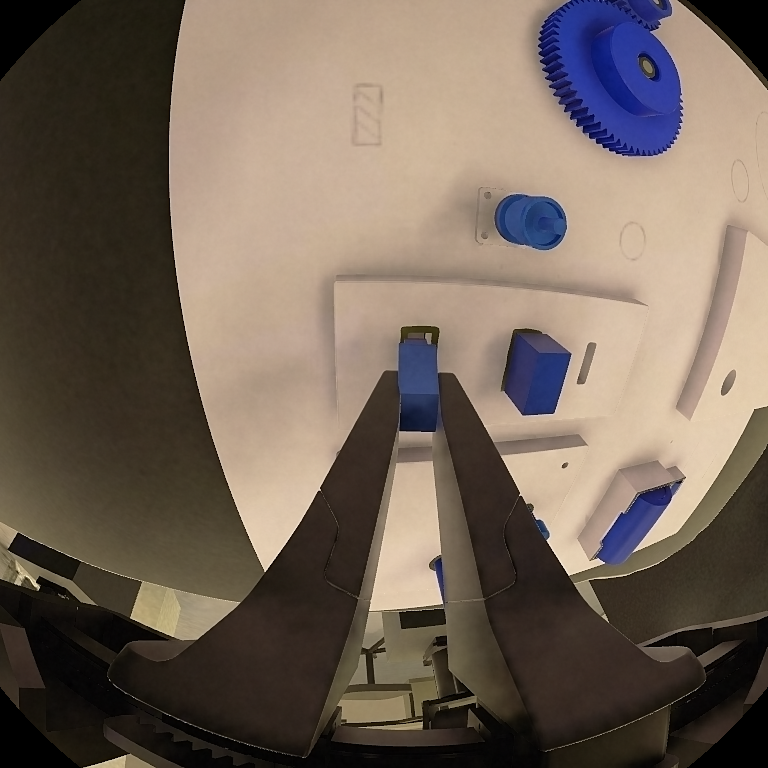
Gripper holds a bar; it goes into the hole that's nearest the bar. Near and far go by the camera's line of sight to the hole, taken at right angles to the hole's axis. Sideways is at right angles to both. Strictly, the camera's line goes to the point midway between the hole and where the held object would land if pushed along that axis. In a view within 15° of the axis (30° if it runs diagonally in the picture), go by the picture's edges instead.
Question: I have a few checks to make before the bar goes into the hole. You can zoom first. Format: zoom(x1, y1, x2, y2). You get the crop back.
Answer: zoom(300, 270, 480, 450)
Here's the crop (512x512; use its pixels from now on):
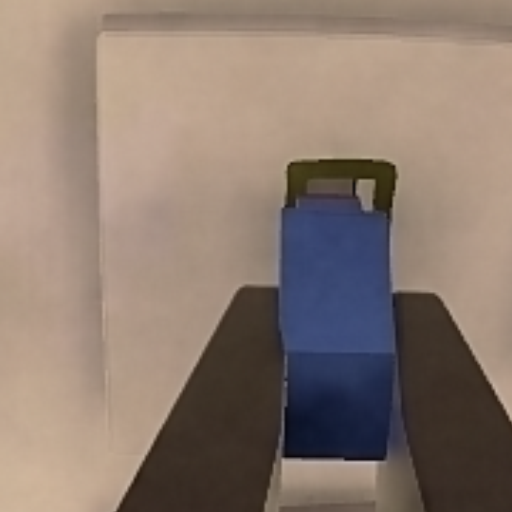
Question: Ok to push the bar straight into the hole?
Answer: No. Tilt the bar's tail end 6° right and 7° farther from the camera, pivoting on its leading end. Roll it 3° clockwise, as seen from its tail end. Shift the bar 1.4 mm right and 1.1 mm farther from the camera. Then push it straight in.
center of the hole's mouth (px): (335, 263)
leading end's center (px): (326, 277)
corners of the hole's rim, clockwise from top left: (306, 177), (377, 178), (361, 341), (295, 342)
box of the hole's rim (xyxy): [295, 177, 377, 342]
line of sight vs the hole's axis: 28°
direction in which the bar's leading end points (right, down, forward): [0.05, -0.42, 0.90]
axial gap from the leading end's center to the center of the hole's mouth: 4.3 mm
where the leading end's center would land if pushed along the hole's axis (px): (319, 259)
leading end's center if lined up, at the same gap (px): (343, 281)
